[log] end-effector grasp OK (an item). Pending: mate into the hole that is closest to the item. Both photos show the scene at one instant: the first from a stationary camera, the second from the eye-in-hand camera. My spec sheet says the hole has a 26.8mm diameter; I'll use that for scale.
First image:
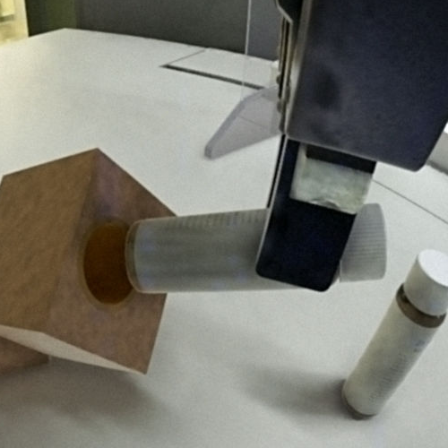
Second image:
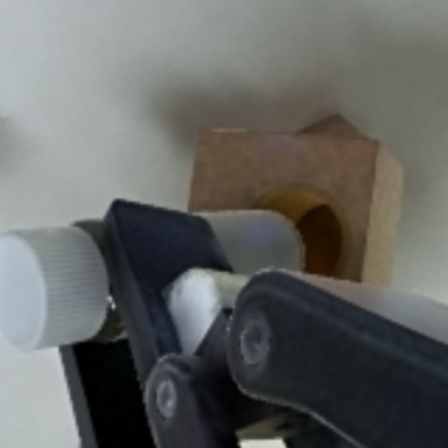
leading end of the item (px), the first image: (138,256)
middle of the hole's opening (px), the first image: (112,264)
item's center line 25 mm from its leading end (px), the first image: (211,252)
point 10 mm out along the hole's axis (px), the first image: (135,263)
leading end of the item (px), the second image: (269,254)
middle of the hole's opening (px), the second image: (294,240)
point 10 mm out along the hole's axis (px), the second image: (283,239)
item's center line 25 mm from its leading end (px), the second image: (208,263)
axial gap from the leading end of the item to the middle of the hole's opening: 6.2 mm
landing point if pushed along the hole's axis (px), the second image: (277,254)
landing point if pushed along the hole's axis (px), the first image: (123,257)
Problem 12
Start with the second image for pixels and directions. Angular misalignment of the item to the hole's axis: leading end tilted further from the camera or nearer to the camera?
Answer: nearer
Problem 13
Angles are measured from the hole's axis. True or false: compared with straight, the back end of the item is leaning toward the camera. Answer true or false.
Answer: false
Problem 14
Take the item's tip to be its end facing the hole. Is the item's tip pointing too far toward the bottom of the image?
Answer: No
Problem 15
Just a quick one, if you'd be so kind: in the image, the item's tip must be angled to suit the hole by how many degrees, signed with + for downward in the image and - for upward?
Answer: +5.7°
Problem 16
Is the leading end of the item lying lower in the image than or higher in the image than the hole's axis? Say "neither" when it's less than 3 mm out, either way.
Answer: lower
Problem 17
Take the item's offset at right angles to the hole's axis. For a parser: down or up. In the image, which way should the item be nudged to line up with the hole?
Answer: up
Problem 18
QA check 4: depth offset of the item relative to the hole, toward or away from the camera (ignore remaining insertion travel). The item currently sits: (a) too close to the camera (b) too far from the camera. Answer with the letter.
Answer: b
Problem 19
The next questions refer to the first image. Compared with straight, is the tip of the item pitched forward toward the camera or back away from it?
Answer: The tip is pitched forward toward the camera.
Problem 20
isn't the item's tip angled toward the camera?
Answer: yes
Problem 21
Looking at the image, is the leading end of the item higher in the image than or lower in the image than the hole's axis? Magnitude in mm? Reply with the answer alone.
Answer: higher, 2.3 mm
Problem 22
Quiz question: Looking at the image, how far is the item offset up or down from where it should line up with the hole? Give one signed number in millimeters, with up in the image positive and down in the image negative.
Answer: +2.3 mm
